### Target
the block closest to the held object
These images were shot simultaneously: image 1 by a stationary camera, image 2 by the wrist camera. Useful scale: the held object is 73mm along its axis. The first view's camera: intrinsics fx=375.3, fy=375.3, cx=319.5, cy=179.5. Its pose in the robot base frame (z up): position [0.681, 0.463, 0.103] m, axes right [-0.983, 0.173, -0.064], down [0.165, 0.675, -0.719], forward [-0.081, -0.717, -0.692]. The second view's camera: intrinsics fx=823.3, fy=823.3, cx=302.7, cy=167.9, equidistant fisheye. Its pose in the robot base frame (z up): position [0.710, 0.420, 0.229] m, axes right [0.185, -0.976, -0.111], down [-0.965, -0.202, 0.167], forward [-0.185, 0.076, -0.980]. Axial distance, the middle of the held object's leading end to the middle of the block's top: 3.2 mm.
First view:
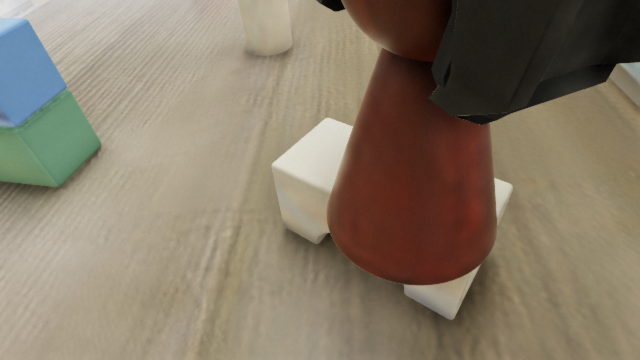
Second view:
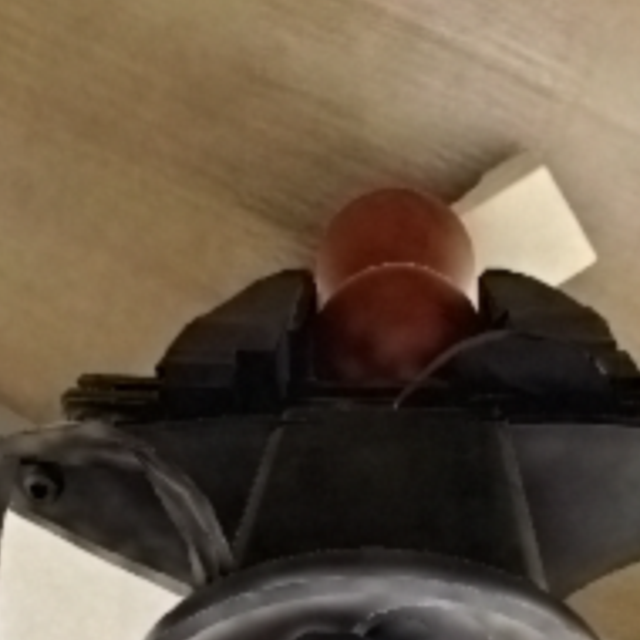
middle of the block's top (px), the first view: (385, 173)
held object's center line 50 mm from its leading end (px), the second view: (398, 336)
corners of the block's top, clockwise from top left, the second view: (334, 291), (543, 163), (599, 260), (394, 381)
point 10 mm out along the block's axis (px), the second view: (471, 289)

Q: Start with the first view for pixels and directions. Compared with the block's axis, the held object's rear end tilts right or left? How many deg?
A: left, 1 degree
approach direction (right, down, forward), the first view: [0.06, 0.72, 0.69]
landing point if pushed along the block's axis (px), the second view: (396, 260)
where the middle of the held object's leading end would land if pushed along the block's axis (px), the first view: (406, 224)
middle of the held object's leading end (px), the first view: (408, 215)
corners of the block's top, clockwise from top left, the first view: (269, 164), (326, 115), (515, 183), (476, 261)
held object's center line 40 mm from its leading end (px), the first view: (429, 57)

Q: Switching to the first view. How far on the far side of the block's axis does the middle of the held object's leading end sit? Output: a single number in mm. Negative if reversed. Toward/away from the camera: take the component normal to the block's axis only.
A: -17.6

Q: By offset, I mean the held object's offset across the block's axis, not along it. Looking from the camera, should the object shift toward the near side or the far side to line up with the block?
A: Far side
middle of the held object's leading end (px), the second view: (395, 264)
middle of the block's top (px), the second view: (468, 276)
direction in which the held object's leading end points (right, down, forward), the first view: [0.07, 0.72, 0.69]
